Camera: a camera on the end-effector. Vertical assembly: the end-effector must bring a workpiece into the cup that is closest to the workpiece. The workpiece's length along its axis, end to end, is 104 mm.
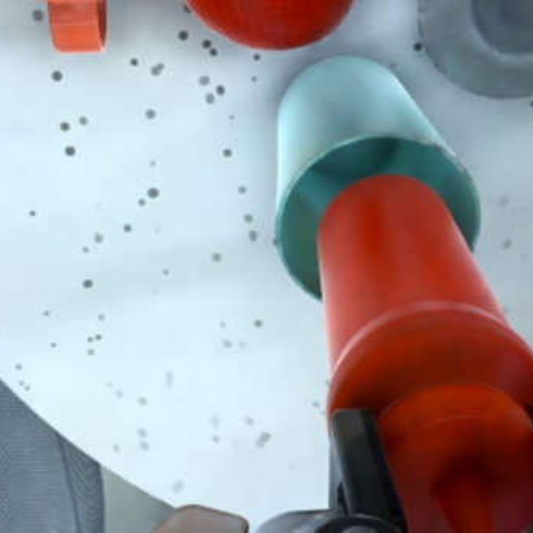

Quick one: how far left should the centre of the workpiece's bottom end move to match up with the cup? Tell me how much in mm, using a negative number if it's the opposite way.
1
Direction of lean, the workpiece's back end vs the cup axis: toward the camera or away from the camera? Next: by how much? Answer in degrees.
toward, 4 degrees
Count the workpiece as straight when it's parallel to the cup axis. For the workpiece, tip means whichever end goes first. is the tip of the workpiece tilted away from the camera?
yes
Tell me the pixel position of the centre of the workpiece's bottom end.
x=384, y=234
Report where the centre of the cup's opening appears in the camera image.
x=378, y=227
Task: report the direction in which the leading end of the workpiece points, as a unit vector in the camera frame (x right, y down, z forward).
[-0.02, -0.39, 0.92]
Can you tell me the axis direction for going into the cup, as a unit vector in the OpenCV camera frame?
[-0.05, -0.44, 0.89]
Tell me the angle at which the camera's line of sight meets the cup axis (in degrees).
30 degrees
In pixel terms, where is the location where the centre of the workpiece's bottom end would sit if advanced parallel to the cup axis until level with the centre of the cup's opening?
x=381, y=226
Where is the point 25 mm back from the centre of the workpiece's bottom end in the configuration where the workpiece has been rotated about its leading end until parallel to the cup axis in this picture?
x=403, y=292
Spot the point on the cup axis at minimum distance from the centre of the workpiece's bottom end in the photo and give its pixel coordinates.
x=381, y=235
